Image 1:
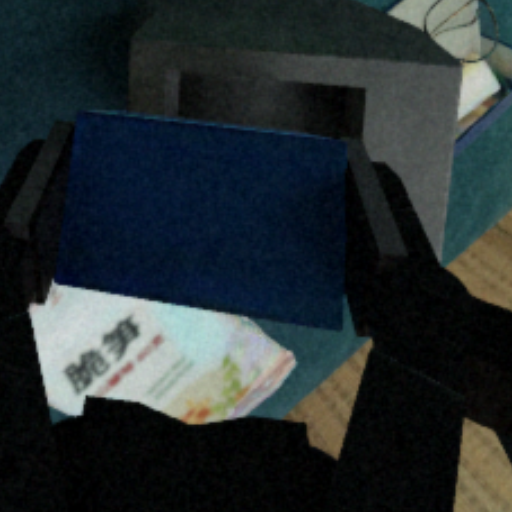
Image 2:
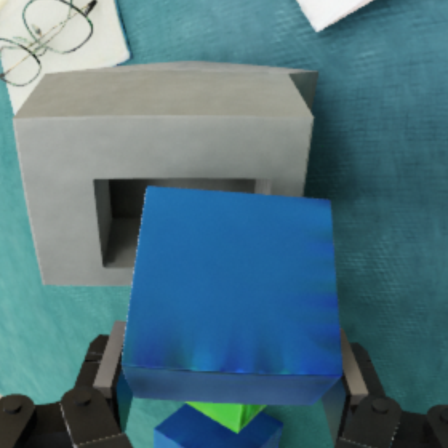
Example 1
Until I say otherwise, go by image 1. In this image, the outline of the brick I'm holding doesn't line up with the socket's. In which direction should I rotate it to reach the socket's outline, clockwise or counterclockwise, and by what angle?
Counterclockwise, 2°.
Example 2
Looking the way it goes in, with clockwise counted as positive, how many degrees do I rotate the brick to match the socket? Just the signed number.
-2
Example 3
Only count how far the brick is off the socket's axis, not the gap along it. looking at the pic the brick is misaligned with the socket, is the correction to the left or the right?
to the right
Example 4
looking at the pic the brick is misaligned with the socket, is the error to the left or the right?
to the left
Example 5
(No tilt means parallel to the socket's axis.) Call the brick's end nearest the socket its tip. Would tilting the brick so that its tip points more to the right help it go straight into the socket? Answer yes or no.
yes
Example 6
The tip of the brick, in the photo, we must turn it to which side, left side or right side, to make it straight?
right
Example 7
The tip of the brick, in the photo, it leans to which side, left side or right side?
left
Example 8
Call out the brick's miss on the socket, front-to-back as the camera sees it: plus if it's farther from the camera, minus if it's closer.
+12.1 mm
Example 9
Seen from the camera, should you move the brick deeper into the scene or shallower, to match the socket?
Shallower
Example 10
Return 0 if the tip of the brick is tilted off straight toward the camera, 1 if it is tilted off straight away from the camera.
1
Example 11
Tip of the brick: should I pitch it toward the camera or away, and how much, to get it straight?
Toward, 23°
